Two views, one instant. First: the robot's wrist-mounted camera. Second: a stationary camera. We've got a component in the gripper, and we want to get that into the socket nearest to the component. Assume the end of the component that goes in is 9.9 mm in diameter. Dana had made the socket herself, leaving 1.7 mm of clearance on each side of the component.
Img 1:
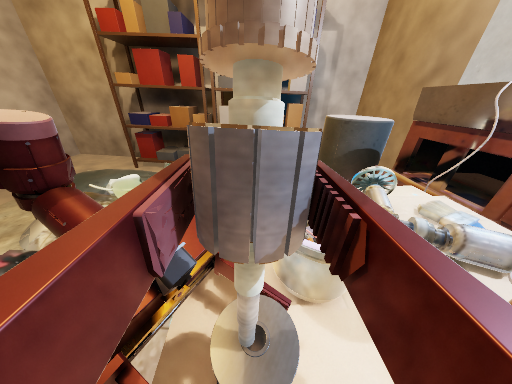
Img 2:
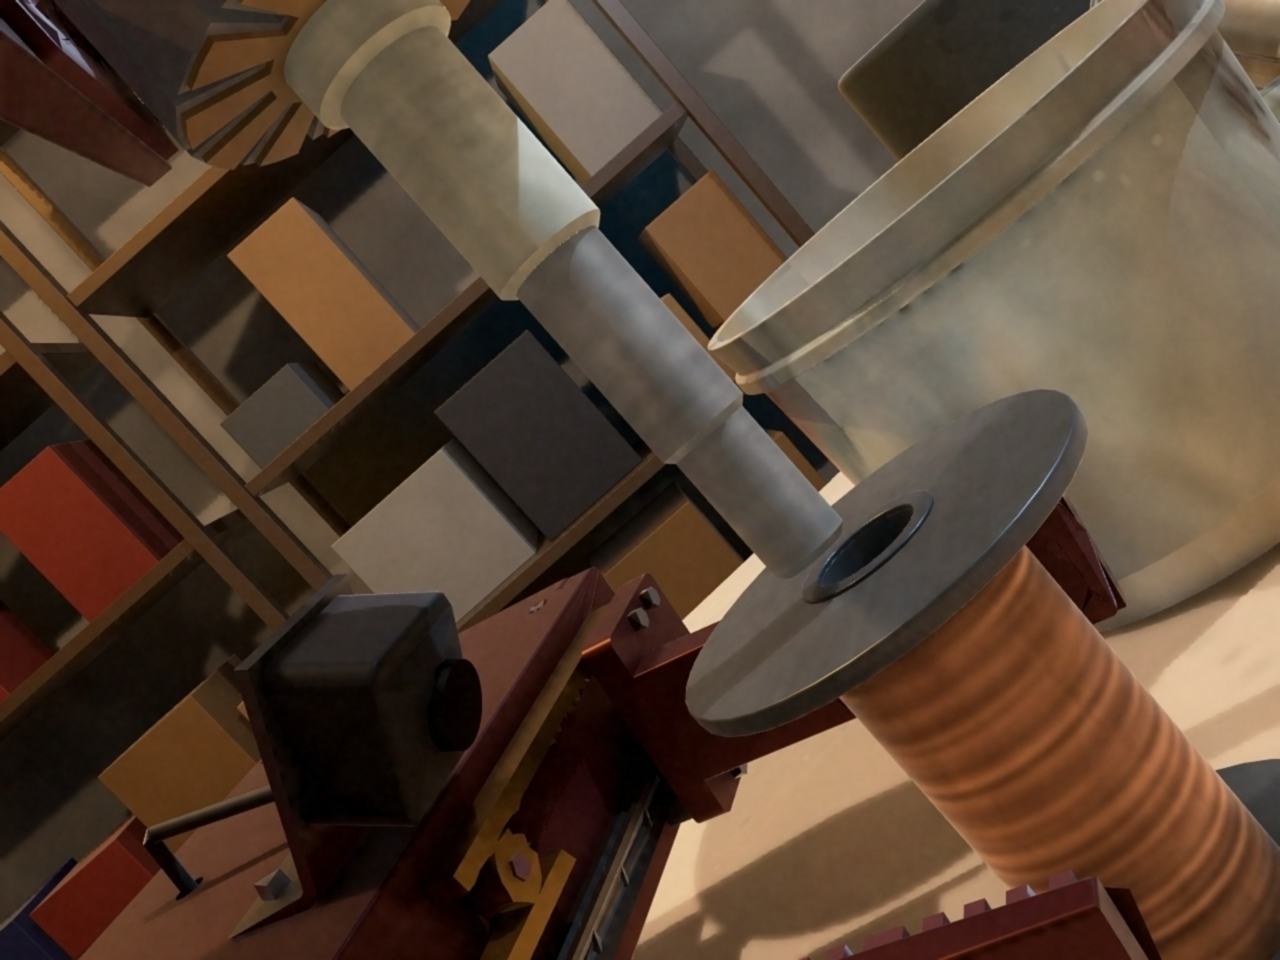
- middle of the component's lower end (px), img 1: (246, 338)
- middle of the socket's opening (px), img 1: (255, 337)
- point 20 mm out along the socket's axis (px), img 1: (256, 320)
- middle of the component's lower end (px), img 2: (814, 555)
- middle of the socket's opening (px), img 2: (864, 544)
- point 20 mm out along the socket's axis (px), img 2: (751, 413)
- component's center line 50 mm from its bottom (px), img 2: (521, 222)
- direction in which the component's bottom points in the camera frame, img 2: [0.66, 0.75, -0.01]
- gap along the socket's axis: 4 mm
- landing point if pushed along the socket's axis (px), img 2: (834, 578)
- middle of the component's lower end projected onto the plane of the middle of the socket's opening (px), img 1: (246, 340)
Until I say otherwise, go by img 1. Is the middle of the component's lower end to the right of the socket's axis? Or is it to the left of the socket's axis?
left
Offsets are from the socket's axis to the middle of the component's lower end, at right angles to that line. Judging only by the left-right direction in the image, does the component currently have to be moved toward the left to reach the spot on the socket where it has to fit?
No
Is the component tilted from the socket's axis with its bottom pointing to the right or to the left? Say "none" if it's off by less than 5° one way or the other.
none
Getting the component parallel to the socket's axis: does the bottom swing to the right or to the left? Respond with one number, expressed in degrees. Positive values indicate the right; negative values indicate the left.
0
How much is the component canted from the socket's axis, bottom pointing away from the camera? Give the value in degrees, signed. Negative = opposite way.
-7
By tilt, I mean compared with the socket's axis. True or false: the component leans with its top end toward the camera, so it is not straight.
False
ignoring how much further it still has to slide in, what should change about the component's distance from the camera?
make it farther
